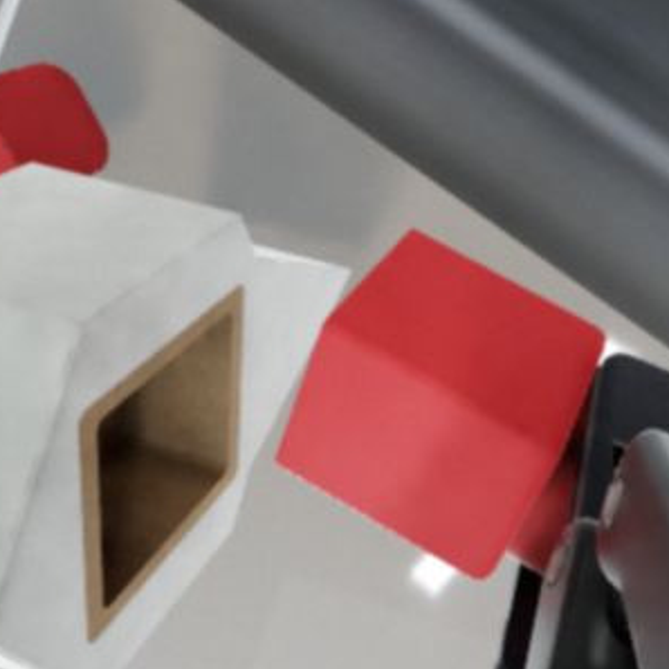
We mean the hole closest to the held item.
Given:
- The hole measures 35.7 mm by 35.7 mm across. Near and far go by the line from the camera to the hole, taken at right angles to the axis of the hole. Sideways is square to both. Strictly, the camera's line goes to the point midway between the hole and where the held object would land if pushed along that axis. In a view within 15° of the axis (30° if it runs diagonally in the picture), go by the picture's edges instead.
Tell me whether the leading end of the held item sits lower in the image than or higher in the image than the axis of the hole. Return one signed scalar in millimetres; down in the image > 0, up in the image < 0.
-24.3
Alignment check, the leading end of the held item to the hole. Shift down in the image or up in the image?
down
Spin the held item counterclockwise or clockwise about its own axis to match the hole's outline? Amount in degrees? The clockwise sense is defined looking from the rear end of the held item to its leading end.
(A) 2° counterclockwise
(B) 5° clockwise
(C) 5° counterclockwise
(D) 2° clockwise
B
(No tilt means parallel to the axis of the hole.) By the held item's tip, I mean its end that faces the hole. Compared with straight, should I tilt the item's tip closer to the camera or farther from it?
Farther from the camera.
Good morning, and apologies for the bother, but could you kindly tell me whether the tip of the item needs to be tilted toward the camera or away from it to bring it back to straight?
Away
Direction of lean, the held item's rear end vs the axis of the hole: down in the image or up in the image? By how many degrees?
down, 13°
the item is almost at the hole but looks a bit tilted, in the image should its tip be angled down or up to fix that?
its tip should be angled down.
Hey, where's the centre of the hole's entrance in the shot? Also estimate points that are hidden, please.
x=172, y=450
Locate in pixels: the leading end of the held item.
x=345, y=340
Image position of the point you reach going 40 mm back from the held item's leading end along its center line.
x=561, y=461
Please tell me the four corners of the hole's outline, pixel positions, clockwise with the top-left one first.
x=96, y=422, x=232, y=307, x=228, y=470, x=103, y=613
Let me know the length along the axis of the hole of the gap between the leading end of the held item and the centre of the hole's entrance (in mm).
23.9 mm
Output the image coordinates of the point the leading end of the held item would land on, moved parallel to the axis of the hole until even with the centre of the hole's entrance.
x=216, y=304
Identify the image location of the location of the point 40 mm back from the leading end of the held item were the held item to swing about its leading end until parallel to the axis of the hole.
x=582, y=405
